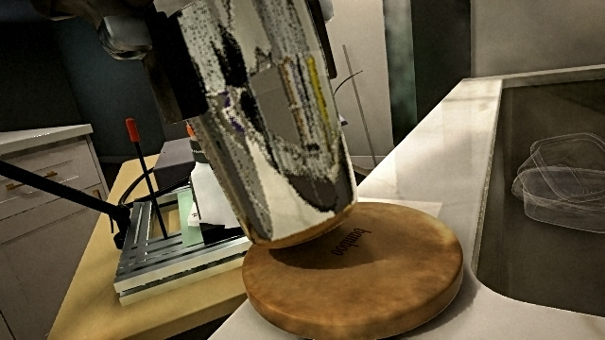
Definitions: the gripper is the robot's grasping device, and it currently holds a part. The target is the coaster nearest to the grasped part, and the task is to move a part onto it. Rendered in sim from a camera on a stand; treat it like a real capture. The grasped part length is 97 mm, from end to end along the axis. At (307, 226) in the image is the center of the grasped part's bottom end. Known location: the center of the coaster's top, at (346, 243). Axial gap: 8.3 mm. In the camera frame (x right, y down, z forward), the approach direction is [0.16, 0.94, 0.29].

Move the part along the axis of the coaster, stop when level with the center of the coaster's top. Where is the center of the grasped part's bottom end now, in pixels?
(309, 242)
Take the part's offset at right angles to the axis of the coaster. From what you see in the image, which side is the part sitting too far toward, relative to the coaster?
The left
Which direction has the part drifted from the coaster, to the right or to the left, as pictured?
It has drifted to the left.
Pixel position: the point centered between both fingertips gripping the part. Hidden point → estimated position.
(265, 114)
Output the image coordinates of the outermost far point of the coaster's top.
(335, 202)
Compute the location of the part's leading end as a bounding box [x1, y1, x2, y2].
[261, 205, 354, 251]
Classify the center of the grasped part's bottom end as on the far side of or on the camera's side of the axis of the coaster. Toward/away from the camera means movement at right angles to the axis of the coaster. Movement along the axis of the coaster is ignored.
far side
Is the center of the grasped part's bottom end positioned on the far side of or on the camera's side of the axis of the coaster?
far side
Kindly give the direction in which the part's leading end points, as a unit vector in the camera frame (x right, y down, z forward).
[0.36, 0.93, 0.13]
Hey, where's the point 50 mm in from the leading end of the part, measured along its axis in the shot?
(268, 127)
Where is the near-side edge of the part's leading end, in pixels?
(305, 245)
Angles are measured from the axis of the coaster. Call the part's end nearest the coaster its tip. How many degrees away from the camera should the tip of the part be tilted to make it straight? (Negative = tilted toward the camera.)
9°
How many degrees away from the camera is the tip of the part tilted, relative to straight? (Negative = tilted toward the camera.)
-9°
